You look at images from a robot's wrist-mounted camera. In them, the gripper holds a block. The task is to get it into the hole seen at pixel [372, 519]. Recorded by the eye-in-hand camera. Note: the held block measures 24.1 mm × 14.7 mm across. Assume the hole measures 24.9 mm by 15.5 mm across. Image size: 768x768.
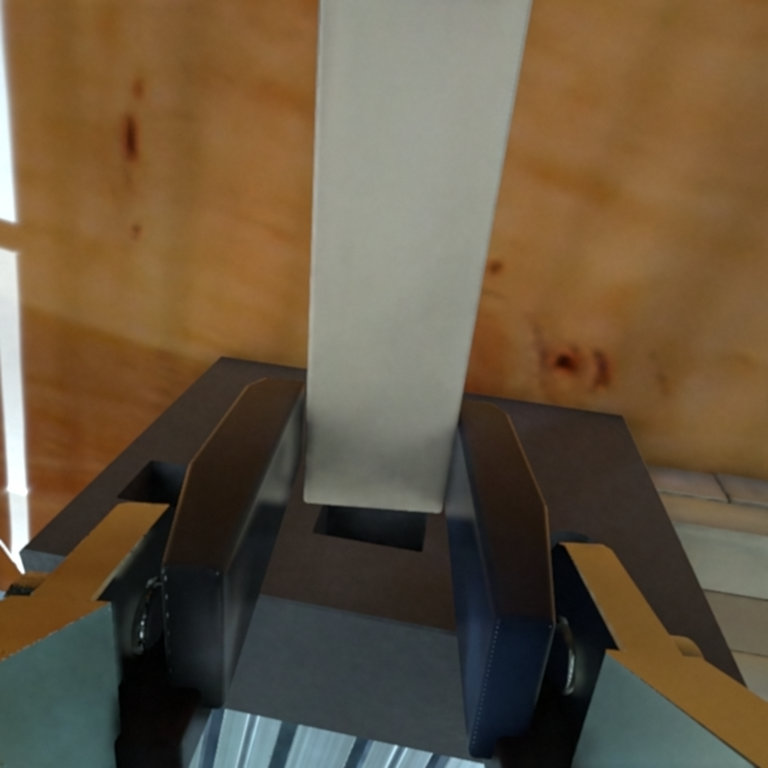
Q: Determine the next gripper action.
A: Twist the block 8° clockwise, as seen from its tail end. Shift the block 1 mm right and 17 mm away from the camera. Then guide it straight in.
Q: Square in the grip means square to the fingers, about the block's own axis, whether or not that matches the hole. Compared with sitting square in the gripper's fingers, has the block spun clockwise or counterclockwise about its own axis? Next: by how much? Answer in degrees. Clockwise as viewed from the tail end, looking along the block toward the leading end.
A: 0°
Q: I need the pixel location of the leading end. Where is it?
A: [373, 483]
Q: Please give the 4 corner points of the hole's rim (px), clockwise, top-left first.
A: [328, 490], [428, 507], [422, 552], [311, 533]
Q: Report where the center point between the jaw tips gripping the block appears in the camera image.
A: [378, 433]
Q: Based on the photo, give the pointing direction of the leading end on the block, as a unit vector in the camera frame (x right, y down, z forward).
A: [-0.09, 0.88, 0.46]
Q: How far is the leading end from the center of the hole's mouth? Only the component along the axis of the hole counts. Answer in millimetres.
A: 24 mm
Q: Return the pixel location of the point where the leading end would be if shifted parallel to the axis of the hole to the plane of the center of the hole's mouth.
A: [365, 575]
